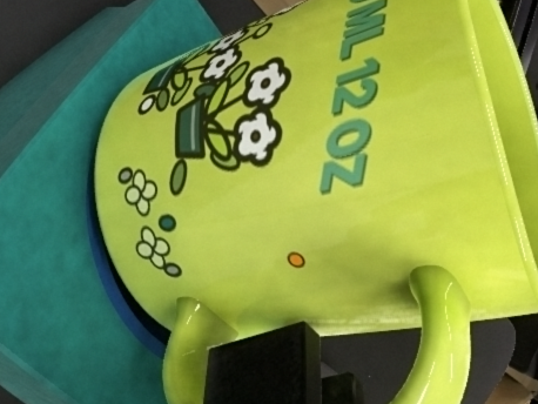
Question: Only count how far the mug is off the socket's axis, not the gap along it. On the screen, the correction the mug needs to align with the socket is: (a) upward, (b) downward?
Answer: (b) downward

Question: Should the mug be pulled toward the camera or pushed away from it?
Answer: pushed

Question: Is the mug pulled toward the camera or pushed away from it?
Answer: pulled

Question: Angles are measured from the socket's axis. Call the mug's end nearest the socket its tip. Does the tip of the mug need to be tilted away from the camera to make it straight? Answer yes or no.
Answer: yes
